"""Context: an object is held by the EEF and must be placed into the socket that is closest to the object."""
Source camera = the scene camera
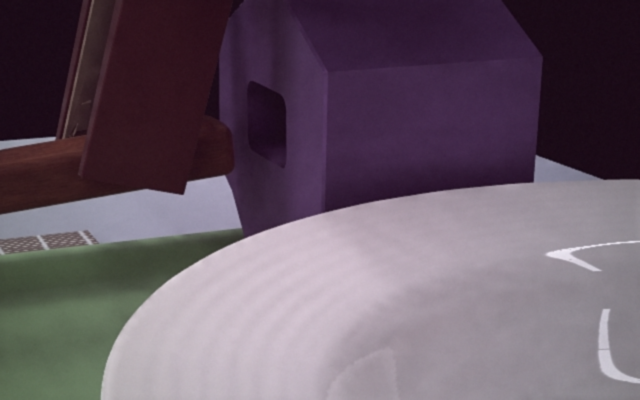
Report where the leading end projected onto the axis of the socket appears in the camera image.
(240, 125)
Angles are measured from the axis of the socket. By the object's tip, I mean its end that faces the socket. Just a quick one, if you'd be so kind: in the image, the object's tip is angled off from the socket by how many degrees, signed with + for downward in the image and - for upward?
-5°
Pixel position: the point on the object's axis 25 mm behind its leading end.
(126, 160)
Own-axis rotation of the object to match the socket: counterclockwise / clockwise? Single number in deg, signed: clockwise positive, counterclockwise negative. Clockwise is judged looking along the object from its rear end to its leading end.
-1
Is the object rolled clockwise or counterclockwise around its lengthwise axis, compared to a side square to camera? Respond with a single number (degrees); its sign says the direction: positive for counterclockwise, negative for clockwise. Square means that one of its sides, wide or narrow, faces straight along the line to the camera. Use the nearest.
-18
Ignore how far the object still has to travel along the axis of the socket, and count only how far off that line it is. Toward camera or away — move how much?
8.4 mm toward the camera.
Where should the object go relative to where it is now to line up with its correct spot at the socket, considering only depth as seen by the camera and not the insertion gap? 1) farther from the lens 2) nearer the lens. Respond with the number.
2
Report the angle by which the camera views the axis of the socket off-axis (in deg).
67
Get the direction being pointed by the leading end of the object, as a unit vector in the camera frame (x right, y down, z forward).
[0.91, -0.18, 0.37]
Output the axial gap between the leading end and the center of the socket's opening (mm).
6.5
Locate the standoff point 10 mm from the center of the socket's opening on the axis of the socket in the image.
(226, 127)
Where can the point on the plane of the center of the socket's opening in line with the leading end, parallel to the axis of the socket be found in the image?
(254, 139)
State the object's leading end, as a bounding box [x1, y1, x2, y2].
[217, 116, 240, 167]
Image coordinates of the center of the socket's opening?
(266, 123)
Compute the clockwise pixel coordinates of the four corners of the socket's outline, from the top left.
(247, 78), (287, 97), (286, 171), (247, 147)
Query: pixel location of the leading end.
(228, 142)
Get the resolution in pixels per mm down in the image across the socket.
4.3
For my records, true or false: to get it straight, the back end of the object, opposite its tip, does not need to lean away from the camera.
True
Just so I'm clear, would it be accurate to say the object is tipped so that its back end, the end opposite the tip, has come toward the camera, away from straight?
No
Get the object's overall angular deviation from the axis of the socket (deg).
5
